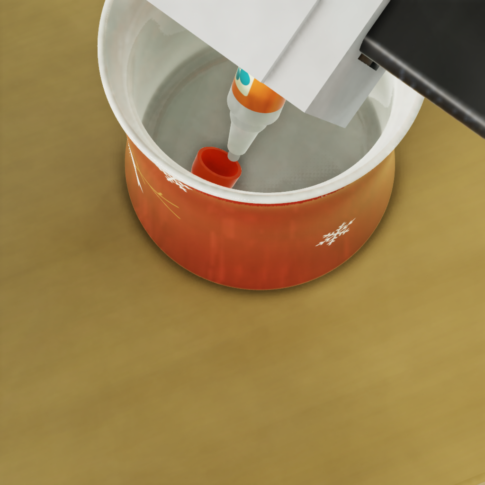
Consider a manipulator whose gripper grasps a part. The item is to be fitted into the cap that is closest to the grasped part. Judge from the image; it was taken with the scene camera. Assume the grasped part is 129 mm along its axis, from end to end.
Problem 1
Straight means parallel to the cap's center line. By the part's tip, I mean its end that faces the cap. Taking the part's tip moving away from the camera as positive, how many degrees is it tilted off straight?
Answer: 14°

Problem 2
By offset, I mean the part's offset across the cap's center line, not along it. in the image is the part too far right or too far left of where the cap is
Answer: too far right

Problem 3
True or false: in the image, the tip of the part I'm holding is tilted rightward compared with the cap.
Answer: True

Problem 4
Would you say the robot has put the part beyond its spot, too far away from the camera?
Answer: No

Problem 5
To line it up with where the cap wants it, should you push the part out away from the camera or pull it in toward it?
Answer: Push out
